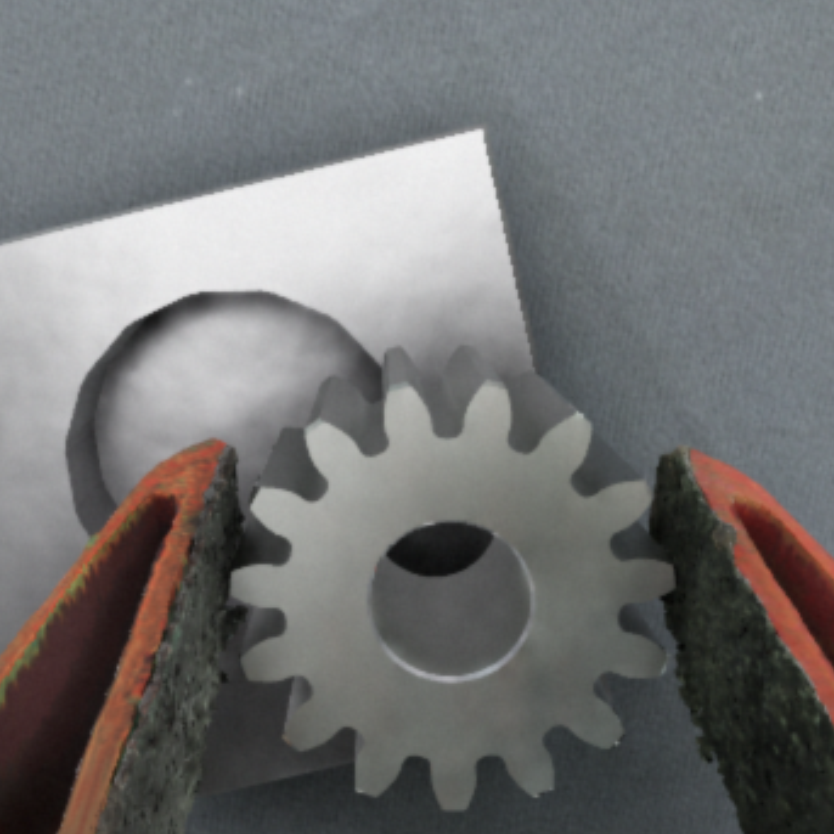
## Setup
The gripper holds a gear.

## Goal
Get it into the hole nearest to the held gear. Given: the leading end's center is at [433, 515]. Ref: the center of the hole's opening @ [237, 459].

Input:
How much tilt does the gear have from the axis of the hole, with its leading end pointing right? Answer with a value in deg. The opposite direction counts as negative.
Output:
+3

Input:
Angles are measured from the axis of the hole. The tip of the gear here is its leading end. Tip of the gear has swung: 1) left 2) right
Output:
2

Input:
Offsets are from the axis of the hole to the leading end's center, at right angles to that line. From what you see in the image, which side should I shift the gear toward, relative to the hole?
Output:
The left

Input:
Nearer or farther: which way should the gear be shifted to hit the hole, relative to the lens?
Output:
Nearer

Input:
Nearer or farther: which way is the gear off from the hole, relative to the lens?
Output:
Farther

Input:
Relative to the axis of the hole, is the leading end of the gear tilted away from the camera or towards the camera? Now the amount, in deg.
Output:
0°

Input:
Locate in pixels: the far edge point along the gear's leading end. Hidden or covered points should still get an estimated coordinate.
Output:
[432, 682]

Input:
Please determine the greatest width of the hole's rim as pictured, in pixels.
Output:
341 px

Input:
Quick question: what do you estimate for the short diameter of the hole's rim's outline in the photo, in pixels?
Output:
330 px

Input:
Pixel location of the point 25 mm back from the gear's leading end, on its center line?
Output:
[450, 601]

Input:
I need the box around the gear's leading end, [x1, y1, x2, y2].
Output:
[260, 344, 608, 682]

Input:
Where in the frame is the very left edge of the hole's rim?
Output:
[65, 460]

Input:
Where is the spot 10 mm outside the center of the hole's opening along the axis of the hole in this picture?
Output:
[229, 480]

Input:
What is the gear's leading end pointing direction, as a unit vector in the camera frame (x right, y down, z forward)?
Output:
[0.04, -0.11, 0.99]

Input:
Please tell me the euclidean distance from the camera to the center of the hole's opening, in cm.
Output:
12.5 cm

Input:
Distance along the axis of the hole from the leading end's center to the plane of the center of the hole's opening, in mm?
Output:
13.6 mm

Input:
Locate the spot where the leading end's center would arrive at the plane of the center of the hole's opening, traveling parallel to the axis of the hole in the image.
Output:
[422, 483]

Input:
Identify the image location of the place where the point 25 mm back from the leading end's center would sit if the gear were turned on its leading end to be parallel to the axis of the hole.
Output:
[464, 601]
